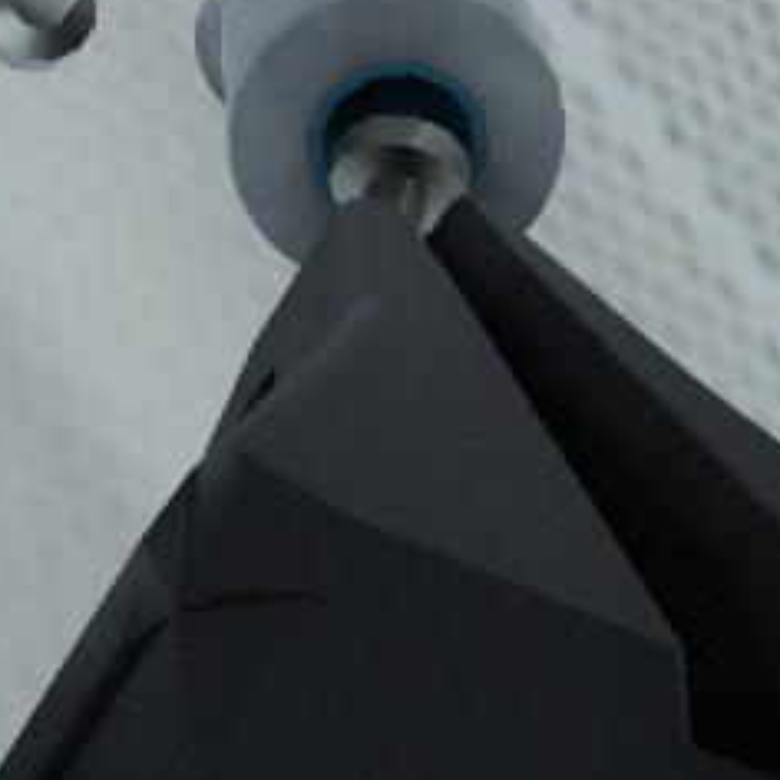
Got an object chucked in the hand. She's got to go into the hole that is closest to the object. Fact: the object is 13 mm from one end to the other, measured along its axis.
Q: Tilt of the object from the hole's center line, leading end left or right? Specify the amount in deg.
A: 16° right
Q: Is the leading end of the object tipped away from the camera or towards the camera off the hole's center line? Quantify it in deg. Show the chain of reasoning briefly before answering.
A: Leading end at [402, 161]
10 mm back along its center line: [382, 277]
If it were straight, that would be at [415, 227]
The difference has a component of 50.3 px away from the camera
At about 14.0 px/mm, that's 50.3 / 14.0 = 3.6 mm
Its tail end leans asin(3.6 / 10) = 21° that way, so its leading end points towards the camera
So: 21° towards
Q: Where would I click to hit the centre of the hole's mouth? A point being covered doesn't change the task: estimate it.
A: [397, 144]
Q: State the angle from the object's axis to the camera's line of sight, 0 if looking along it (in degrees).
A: 49
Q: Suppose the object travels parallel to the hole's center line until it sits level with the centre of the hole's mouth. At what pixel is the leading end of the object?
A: [399, 147]
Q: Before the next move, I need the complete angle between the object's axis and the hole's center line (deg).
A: 27
